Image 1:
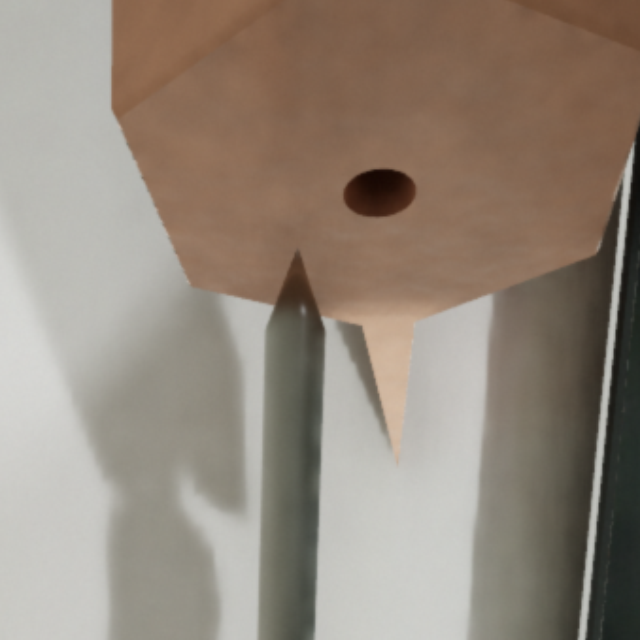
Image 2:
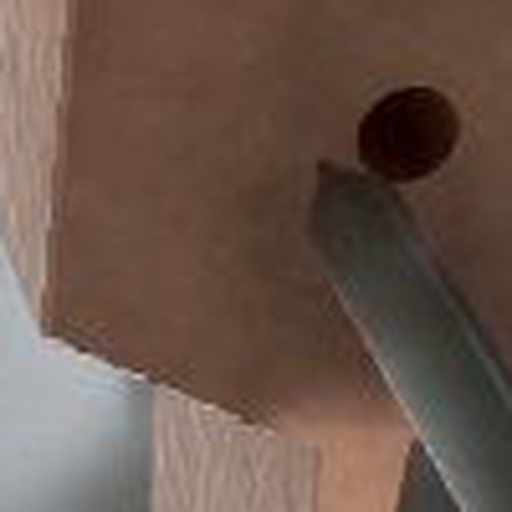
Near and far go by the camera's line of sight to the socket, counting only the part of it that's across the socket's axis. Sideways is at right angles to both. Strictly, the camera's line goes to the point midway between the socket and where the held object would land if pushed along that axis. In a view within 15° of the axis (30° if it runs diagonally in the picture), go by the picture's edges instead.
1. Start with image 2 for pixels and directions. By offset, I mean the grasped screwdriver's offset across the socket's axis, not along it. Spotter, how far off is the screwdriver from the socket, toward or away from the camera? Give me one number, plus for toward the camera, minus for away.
+5 mm
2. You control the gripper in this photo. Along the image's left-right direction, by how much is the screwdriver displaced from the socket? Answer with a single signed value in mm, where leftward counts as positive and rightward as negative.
+5 mm
